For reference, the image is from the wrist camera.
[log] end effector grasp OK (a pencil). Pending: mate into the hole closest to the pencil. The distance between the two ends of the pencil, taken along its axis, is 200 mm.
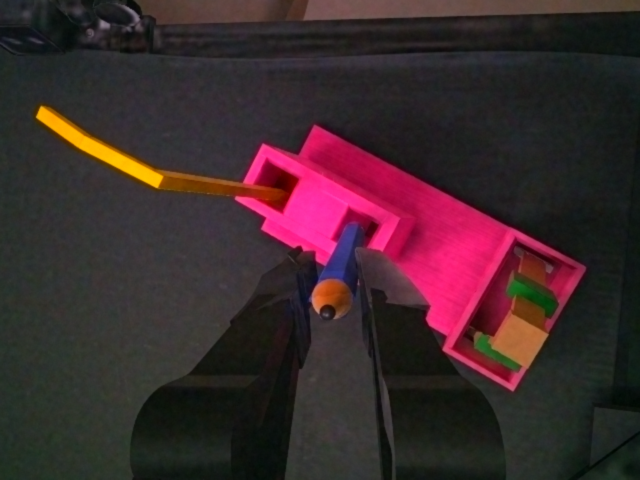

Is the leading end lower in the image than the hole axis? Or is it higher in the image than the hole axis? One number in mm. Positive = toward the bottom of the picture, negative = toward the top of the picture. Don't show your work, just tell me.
0
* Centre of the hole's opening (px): (356, 231)

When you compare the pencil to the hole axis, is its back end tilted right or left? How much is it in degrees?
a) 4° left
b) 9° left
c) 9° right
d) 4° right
c
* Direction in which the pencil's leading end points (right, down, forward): [0.08, -0.10, 0.99]
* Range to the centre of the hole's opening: 35.0 cm
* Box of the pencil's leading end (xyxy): [344, 221, 364, 241]
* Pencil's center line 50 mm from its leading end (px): (351, 241)

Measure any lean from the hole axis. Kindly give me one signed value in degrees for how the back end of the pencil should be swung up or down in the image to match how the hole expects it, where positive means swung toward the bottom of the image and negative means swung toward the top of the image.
-4°

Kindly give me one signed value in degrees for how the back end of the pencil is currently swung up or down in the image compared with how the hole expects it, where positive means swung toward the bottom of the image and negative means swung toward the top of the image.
+4°
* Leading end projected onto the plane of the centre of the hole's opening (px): (356, 231)
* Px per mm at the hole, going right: 1.9
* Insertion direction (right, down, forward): [0.24, -0.03, 0.97]
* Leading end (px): (354, 231)

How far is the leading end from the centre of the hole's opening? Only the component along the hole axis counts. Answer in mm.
Hard to tell from nearly end-on: probably 0 to 27 mm. A look from the side would settle it.
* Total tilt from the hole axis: 10°
